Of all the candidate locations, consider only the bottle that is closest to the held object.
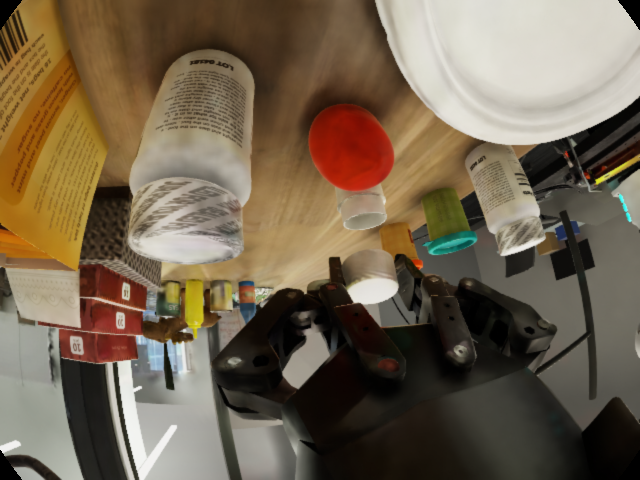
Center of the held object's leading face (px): [367, 265]
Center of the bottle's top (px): [365, 221]
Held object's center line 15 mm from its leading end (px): [371, 285]
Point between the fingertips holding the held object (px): [365, 267]
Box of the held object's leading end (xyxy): [341, 248, 393, 279]
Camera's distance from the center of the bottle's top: 17.5 cm
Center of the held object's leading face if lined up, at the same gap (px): [372, 264]
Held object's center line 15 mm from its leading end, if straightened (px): [371, 288]
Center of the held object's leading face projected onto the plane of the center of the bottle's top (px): [360, 222]

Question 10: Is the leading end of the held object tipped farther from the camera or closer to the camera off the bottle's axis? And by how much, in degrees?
21° farther
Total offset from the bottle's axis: 3.2 mm
